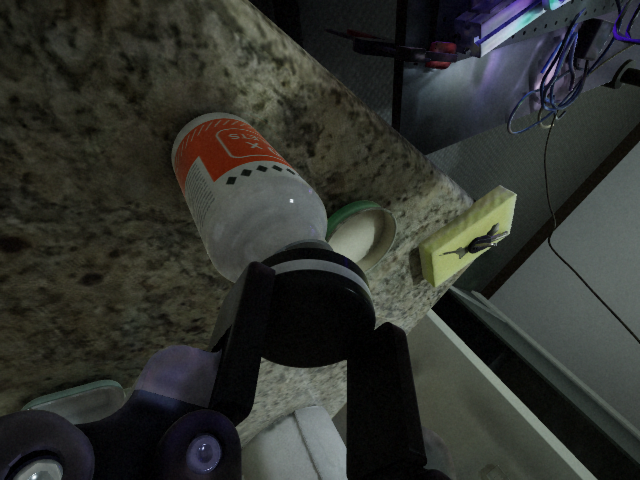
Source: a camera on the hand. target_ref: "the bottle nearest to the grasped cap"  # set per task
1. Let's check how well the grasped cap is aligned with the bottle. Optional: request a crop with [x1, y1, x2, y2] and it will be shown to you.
[170, 160, 390, 380]
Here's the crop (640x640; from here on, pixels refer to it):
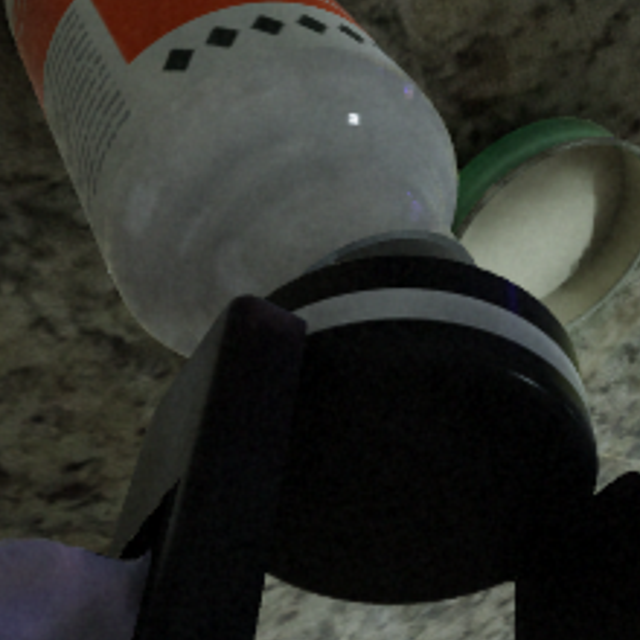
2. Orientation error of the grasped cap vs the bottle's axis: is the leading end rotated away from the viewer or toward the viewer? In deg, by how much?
13° away
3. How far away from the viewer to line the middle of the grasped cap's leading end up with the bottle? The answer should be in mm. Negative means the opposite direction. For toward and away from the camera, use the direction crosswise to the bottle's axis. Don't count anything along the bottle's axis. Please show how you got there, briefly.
Leading end at (399, 394), bottle at (369, 334)
Gap along the axis ≈ 12.6 mm
Pushed straight on, it lands at (352, 321)
Its miss has a component of 20.6 px toward the viewer
Scale that way ≈ 5.28 px/mm
Offset = 20.6 / 5.28 = 3.9 mm
So: +3.9
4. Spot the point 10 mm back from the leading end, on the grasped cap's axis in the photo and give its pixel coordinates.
(400, 465)
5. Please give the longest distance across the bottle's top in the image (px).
261
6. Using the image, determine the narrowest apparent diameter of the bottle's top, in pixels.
164
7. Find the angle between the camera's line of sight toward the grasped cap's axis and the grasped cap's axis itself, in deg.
46
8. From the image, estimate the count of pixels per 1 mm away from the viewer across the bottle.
5.2
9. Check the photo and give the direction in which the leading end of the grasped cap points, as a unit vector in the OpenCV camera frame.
[-0.04, -0.60, 0.80]
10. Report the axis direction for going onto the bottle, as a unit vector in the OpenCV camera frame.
[-0.47, -0.58, 0.67]
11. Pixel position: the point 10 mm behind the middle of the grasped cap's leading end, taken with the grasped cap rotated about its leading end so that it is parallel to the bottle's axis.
(442, 460)
